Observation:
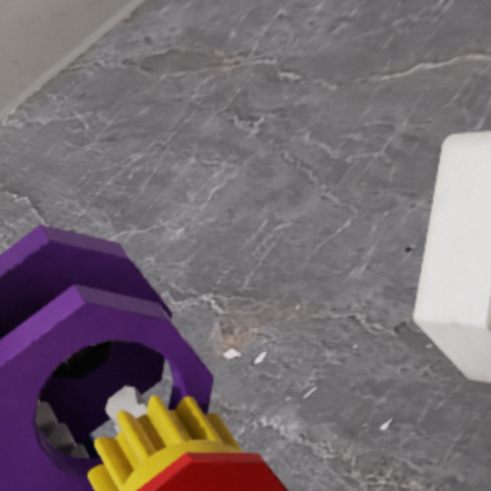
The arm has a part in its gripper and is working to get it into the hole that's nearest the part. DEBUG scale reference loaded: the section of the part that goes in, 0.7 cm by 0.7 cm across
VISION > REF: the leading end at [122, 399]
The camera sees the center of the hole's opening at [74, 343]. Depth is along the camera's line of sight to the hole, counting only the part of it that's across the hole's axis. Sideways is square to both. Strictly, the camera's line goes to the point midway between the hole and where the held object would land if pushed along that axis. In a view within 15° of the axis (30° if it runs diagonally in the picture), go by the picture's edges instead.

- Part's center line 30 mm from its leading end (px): [171, 479]
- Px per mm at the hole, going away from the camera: 4.3
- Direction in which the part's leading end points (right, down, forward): [-0.30, -0.36, 0.88]
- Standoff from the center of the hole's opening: 22.5 mm
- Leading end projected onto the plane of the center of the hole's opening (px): [93, 346]
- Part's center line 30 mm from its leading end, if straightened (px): [167, 479]
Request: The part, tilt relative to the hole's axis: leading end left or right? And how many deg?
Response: Left, 1°
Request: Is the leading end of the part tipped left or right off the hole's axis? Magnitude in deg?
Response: Left, 1°
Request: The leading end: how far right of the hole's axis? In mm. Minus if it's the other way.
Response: +3.1
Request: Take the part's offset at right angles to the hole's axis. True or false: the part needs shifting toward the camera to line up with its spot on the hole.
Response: True
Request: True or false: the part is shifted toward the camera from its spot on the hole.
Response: False
